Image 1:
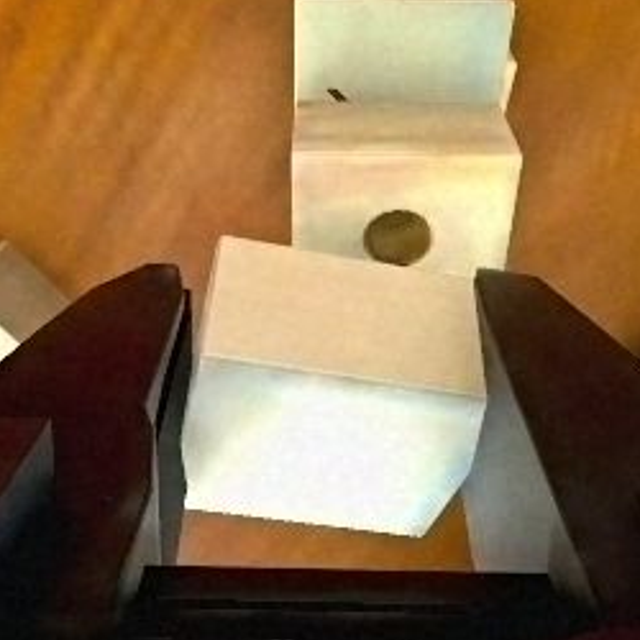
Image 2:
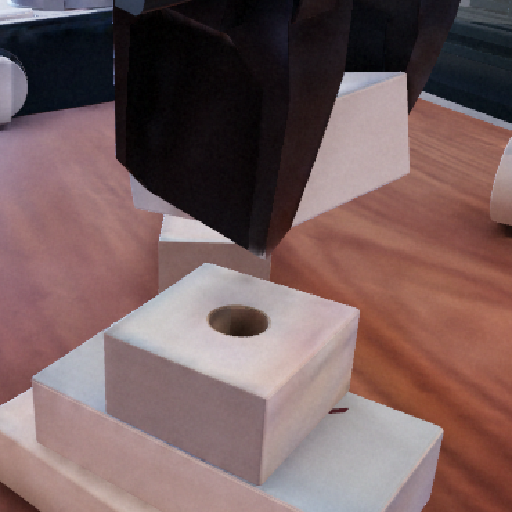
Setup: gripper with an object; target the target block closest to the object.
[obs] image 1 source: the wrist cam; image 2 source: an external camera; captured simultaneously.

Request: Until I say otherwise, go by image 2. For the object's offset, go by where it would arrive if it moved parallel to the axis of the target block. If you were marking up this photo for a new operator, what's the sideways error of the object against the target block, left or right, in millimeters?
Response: Right, 4 mm

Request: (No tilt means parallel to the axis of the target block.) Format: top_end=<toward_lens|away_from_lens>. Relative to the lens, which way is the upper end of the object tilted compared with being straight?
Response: top_end=away_from_lens

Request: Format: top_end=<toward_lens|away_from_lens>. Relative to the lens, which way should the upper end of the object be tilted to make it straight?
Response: top_end=toward_lens

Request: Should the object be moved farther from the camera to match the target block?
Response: No

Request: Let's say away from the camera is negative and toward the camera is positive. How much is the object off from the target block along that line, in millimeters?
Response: -9 mm

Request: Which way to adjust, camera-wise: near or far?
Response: Near.

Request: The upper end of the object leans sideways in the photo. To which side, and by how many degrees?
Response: Left, 9°

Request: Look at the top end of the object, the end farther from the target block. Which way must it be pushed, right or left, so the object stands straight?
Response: Right

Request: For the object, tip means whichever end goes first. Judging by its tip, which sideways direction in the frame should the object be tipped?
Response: Left
